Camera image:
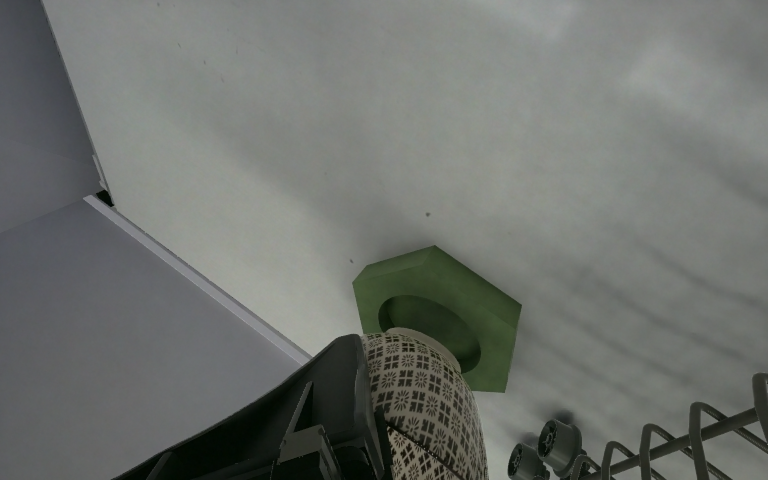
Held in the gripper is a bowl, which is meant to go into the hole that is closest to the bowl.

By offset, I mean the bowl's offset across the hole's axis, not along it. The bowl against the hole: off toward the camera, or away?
toward the camera
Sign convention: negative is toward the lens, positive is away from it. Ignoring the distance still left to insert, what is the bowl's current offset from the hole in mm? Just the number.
-10.7
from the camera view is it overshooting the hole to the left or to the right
to the right
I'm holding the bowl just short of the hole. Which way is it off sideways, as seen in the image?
Right.
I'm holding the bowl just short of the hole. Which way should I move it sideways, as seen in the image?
Left.
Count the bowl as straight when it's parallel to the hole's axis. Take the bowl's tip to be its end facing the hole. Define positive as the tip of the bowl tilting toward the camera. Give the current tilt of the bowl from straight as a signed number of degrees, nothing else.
6
